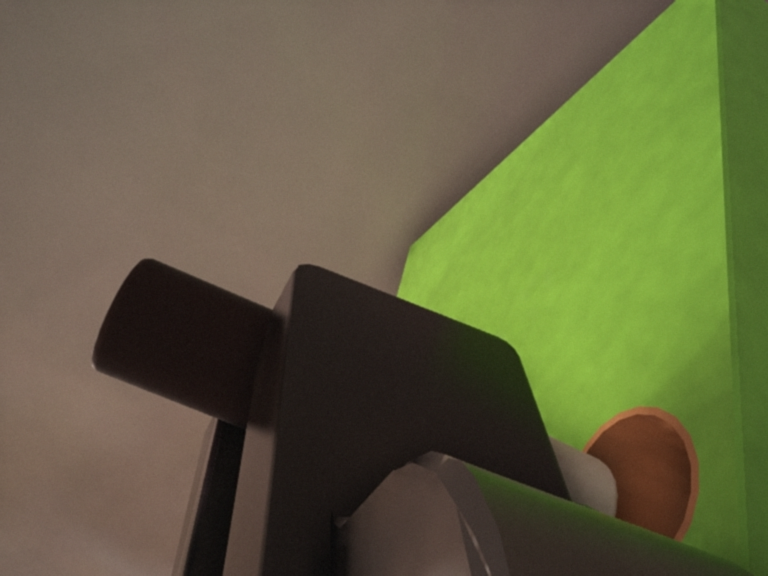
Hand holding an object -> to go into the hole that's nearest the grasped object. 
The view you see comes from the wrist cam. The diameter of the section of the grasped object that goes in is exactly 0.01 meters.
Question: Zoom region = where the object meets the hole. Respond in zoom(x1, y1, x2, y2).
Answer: zoom(500, 316, 760, 576)
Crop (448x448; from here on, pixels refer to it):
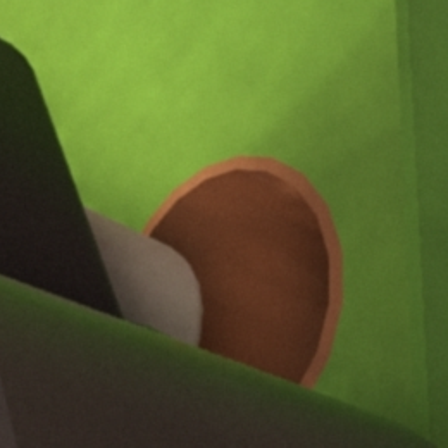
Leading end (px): [145, 339]
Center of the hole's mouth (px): [214, 303]
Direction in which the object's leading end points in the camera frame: [0.88, 0.44, 0.20]
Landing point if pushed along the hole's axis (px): [187, 357]
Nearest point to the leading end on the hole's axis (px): [173, 284]

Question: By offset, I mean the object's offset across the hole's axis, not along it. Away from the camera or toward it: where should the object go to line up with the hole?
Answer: Toward it

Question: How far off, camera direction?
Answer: 1 mm too far from the camera.

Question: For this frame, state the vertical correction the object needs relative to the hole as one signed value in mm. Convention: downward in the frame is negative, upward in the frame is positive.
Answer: +3 mm

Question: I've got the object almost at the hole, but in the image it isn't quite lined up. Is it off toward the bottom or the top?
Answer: bottom

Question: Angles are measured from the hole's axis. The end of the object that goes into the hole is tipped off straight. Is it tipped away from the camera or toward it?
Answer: toward

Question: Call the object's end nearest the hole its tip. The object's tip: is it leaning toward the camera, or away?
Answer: toward
